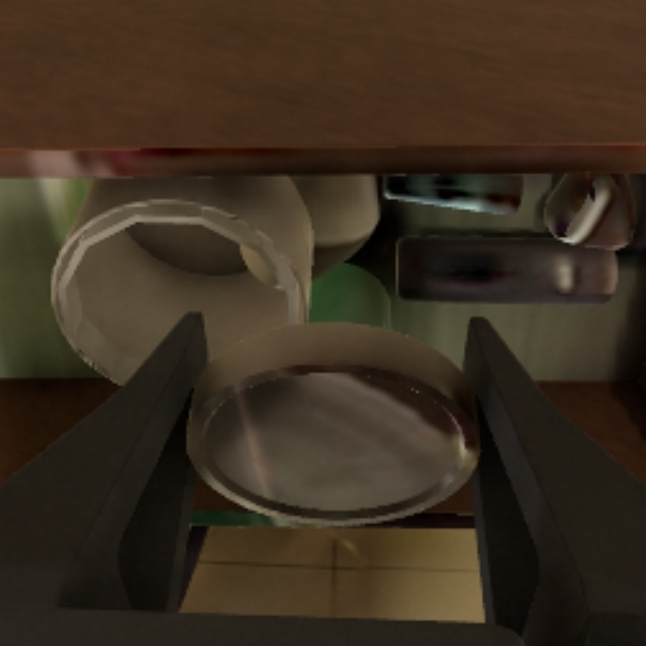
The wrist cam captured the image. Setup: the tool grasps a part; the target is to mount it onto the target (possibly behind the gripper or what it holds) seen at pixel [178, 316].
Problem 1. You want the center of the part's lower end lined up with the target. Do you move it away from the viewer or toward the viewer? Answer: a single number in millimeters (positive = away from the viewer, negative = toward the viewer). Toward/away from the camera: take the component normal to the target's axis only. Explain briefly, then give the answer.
Leading end at [333, 413], target at [178, 316]
Gap along the axis ≈ 13.6 mm
Pushed straight on, it lands at [334, 365]
Its miss has a component of 29.0 px away from the viewer
Scale that way ≈ 3.87 px/mm
Offset = 29.0 / 3.87 = 7.5 mm
Answer: -7.5

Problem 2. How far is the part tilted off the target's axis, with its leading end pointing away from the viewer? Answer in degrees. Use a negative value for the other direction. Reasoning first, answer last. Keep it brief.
If it were straight, the part would be seen about 45° from end-on
It's seen about 55° from end-on
Its rear end leans 55 - 45 = 10° away from the viewer, so its leading end points toward the viewer
Answer: -10

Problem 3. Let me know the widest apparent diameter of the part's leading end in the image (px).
283 px

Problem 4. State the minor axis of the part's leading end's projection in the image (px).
164 px

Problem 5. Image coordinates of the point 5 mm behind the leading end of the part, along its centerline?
[332, 436]

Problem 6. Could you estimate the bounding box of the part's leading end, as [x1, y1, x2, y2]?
[192, 321, 475, 486]

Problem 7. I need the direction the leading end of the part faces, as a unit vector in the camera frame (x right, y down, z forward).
[0.04, -0.73, 0.68]

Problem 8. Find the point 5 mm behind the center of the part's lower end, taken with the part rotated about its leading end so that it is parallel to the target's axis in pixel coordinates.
[332, 433]

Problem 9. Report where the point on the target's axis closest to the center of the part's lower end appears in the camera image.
[166, 363]

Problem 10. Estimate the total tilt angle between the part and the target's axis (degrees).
10 deg
